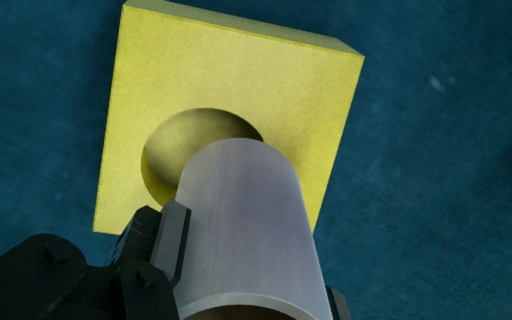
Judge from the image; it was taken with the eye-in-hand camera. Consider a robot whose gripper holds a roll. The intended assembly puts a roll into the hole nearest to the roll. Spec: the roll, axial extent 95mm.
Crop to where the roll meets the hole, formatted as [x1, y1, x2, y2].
[110, 20, 410, 320]
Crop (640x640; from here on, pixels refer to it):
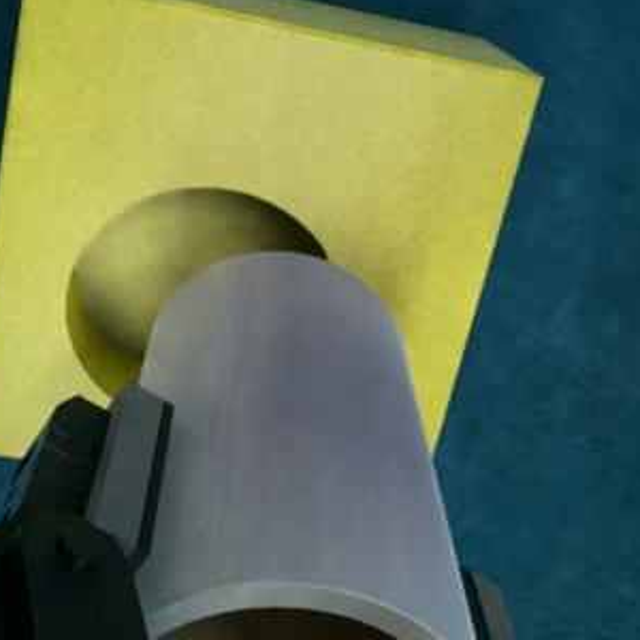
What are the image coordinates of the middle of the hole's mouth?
[205, 314]
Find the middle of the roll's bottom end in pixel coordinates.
[277, 366]
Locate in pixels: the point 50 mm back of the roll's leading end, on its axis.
[277, 519]
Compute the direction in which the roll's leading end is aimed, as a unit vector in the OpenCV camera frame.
[-0.03, -0.39, 0.92]
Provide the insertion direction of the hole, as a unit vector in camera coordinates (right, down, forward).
[-0.11, -0.37, 0.92]
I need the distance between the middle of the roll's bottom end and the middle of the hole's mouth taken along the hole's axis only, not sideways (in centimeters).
1.11 cm
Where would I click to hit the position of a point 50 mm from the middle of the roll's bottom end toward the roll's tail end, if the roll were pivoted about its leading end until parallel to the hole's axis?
[306, 513]
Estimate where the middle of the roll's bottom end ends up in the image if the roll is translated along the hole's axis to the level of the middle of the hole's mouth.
[272, 342]
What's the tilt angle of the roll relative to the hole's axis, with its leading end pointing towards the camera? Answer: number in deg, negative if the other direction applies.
0.5
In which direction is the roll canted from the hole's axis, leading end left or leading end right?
right
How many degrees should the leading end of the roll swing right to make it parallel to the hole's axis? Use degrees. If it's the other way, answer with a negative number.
-4.8
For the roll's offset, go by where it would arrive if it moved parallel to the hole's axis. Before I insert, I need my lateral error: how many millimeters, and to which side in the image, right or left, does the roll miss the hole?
11.8 mm, right
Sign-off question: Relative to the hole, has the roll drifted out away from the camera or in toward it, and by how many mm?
Out away from the camera, 7.6 mm
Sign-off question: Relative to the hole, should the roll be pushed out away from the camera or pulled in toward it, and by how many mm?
In toward the camera, 7.6 mm
